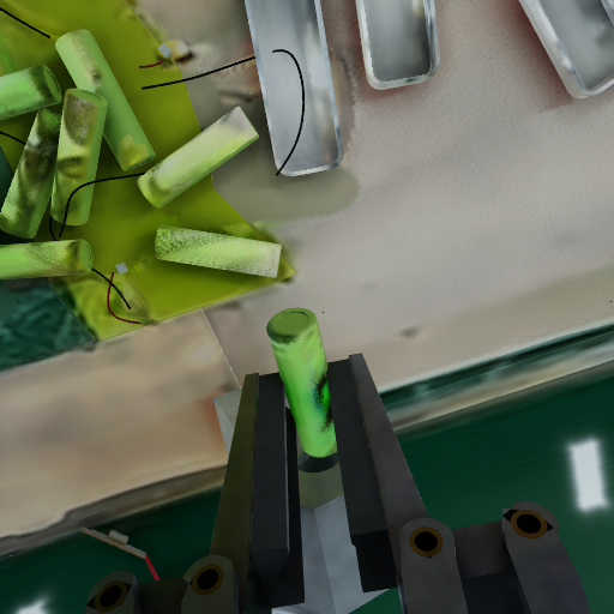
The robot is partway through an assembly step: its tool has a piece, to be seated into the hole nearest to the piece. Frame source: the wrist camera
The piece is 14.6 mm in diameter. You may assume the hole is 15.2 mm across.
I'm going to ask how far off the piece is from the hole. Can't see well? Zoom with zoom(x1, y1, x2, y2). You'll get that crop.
zoom(180, 250, 460, 530)
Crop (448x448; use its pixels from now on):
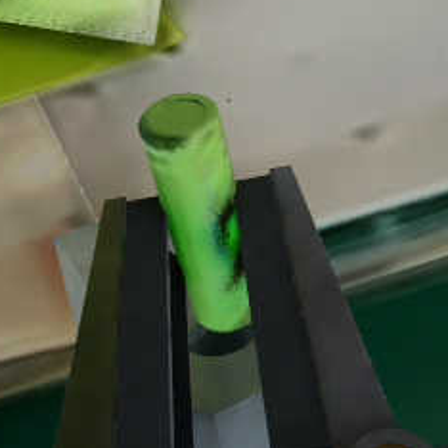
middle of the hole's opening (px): [220, 335]
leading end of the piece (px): [227, 305]
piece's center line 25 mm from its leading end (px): [205, 223]
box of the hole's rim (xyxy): [184, 315, 255, 356]
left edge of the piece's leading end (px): [193, 313]
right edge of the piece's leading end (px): [261, 297]
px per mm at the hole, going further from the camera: 2.6
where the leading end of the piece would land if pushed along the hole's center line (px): [230, 322]
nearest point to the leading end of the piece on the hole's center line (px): [216, 318]
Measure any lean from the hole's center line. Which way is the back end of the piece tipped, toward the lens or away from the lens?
Toward the lens
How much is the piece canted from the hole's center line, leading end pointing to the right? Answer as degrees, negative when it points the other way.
2
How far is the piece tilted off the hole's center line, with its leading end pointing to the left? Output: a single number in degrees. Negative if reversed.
-2
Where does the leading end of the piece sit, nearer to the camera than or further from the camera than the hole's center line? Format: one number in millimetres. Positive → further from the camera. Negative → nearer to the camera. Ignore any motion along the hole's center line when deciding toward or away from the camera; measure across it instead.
4
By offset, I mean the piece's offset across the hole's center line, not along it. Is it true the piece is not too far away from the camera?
No
